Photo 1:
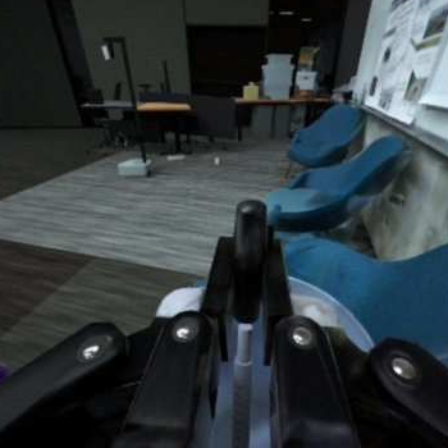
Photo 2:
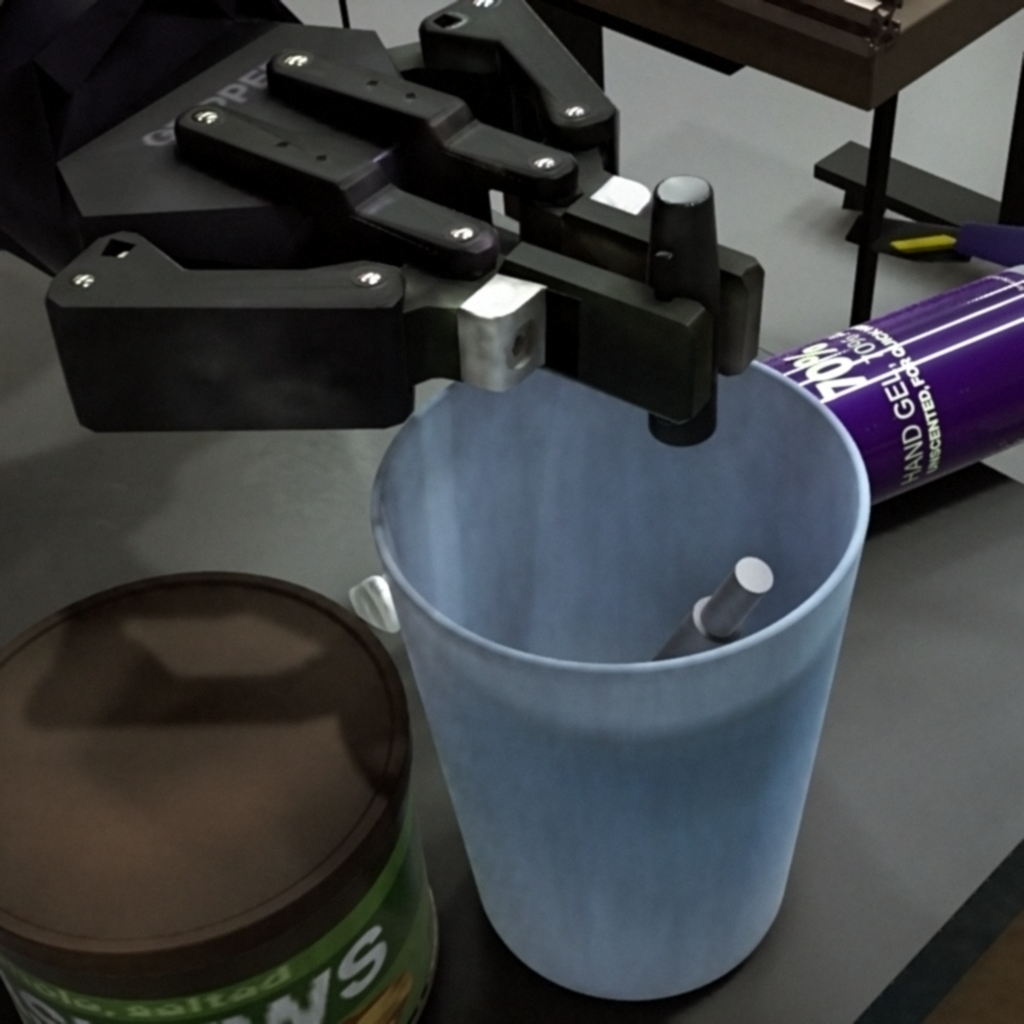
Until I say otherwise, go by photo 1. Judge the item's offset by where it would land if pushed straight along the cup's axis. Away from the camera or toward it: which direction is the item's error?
Away from the camera.
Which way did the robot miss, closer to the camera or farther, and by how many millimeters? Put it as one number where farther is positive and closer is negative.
+8.0 mm
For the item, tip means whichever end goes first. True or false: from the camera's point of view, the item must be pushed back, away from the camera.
False
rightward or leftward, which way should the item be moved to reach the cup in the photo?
rightward
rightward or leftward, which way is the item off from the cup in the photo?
leftward
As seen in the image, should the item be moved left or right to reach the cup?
Right
